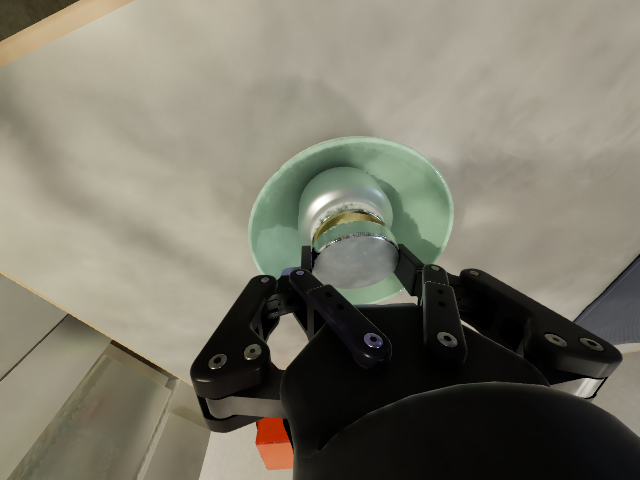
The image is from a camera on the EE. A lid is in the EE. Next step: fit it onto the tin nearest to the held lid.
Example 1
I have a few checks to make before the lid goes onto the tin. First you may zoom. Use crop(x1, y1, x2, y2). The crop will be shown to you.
crop(290, 160, 430, 300)
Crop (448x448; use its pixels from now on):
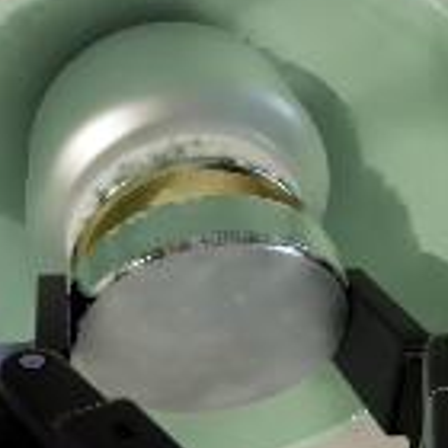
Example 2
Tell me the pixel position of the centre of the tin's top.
(193, 265)
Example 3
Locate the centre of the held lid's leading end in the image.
(202, 294)
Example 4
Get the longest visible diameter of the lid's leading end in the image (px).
272
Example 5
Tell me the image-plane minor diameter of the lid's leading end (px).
175
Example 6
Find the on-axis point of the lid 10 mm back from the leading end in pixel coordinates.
(209, 328)
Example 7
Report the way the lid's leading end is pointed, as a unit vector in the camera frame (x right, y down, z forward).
[-0.05, -0.72, 0.70]
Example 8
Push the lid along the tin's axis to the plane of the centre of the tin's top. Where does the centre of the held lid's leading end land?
(197, 280)
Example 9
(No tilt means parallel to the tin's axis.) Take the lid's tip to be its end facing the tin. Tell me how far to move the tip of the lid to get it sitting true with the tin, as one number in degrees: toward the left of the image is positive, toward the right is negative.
4°
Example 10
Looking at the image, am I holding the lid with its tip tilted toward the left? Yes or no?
No
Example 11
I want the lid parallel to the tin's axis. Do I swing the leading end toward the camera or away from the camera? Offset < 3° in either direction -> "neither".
Away
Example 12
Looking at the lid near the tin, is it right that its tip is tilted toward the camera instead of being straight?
Yes
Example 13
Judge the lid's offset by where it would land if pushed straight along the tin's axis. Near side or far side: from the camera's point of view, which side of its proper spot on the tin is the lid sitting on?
Far side
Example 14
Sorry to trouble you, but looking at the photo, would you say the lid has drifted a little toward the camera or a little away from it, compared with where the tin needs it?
away
